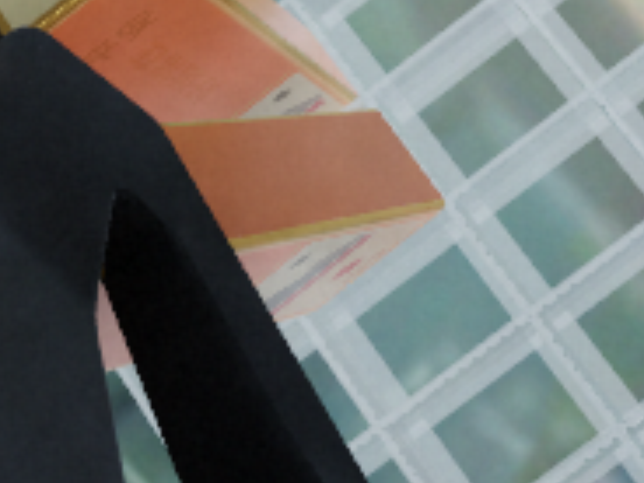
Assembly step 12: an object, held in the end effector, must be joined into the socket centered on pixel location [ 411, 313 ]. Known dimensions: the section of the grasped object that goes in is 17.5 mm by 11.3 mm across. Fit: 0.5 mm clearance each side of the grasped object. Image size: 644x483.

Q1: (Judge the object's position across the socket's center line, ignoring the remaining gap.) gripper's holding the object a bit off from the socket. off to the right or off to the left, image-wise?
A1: to the left

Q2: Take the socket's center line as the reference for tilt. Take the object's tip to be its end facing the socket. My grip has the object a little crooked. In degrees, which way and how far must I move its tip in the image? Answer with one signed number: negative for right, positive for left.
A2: 10°

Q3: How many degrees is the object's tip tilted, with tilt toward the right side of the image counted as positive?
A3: 10°

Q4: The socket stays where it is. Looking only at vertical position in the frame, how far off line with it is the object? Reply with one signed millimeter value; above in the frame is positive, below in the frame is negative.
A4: +7.6 mm

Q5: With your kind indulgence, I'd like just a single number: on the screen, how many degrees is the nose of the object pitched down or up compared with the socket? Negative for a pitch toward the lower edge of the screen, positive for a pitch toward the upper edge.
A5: +10°

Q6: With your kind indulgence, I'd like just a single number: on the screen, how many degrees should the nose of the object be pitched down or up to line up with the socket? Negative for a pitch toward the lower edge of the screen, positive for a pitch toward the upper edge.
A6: -10°

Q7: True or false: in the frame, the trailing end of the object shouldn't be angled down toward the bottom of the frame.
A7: True
